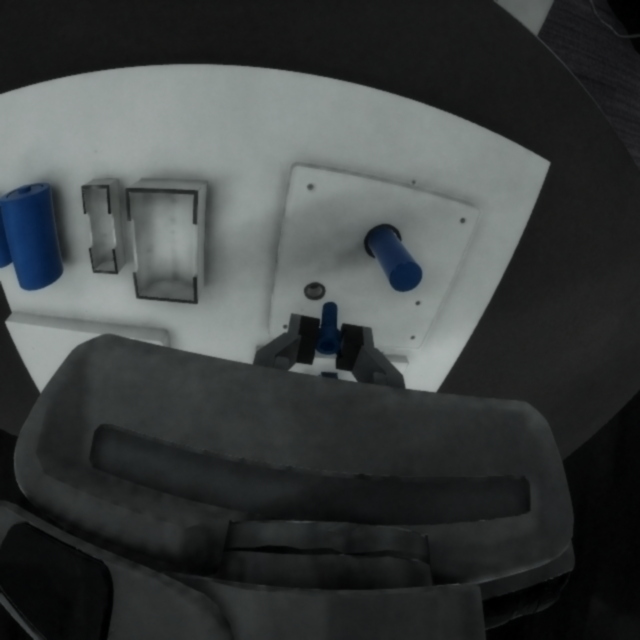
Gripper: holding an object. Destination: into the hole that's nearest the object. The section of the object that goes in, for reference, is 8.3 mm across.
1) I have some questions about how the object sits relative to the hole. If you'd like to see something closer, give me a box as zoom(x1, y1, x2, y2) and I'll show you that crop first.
zoom(270, 240, 370, 340)
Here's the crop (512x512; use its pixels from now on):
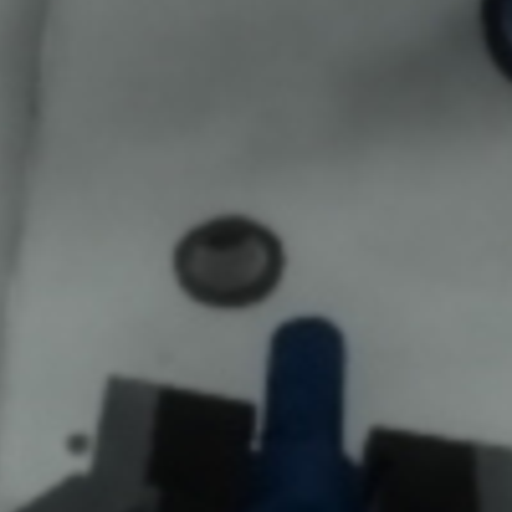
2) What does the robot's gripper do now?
Swing the object's rear end 10 degrees right and 4 degrees to the near side, pivoting on its leading end. Shift the object 7 mm left. Then push it straight in.
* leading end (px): (308, 345)
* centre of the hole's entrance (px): (229, 263)
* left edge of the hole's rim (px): (192, 270)
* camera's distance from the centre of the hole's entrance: 19.0 cm
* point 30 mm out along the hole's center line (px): (254, 424)
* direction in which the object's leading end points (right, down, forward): [0.06, -0.69, 0.72]
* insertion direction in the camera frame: [-0.10, -0.62, 0.78]
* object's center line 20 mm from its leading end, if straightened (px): (333, 466)
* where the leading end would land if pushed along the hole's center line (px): (287, 249)
